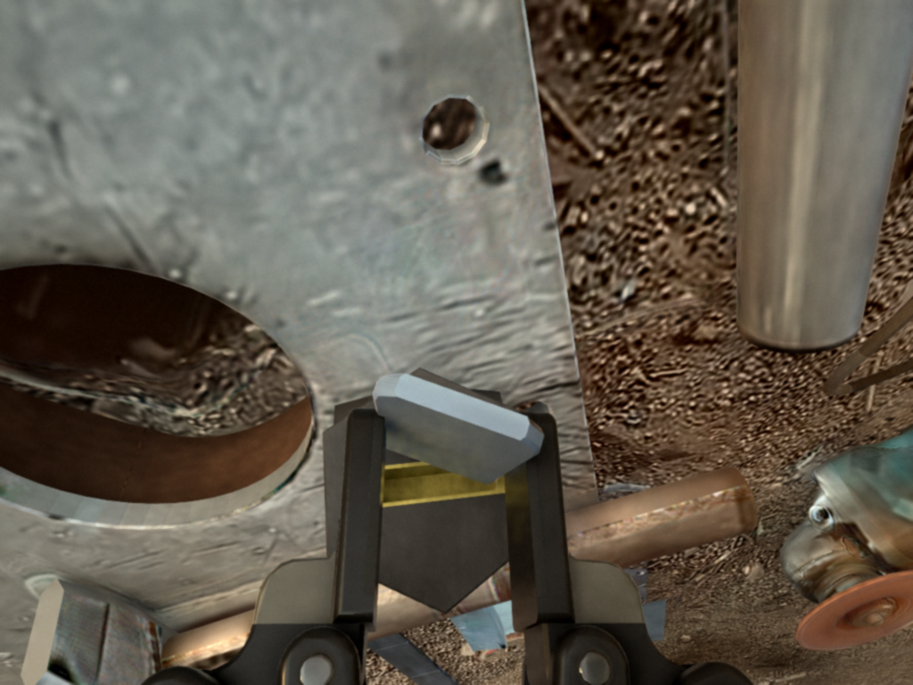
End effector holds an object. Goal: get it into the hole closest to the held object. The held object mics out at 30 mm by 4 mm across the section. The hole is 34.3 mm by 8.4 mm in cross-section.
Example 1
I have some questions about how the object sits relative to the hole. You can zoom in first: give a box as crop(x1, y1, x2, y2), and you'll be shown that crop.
crop(320, 320, 610, 610)
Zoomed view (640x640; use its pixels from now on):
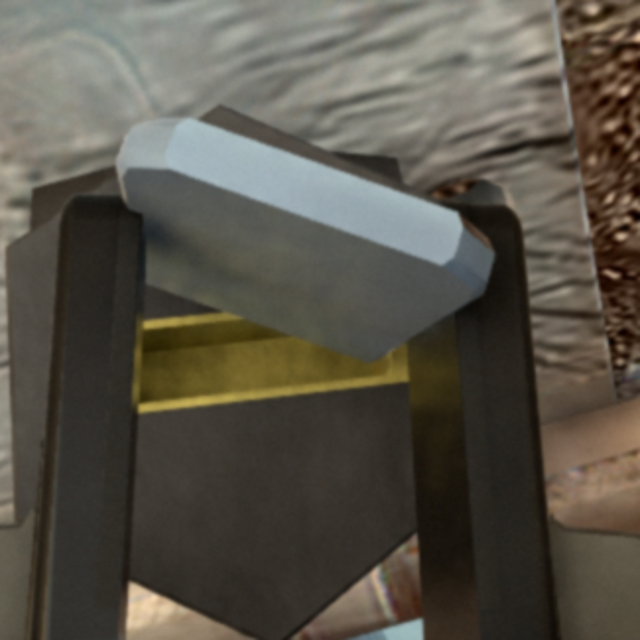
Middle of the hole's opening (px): (246, 354)
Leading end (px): (262, 307)
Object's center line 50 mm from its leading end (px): (298, 226)
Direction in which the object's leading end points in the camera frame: [-0.09, 0.32, 0.94]
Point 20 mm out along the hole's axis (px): (255, 323)
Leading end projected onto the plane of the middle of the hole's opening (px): (261, 309)

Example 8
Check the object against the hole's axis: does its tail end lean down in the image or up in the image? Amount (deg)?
Down, 4°

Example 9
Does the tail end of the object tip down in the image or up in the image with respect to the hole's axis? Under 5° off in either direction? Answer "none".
none

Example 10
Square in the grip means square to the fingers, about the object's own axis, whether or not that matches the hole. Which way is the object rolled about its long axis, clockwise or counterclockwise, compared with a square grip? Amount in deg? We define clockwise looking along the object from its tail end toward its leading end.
Clockwise, 18°

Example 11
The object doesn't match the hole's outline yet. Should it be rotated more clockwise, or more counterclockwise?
It should be rotated more counterclockwise.

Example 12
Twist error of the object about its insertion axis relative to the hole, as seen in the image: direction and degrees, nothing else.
clockwise 25°

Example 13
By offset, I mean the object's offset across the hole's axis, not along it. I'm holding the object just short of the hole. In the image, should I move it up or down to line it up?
down

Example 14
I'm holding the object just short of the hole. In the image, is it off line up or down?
up

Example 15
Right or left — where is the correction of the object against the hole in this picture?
Left
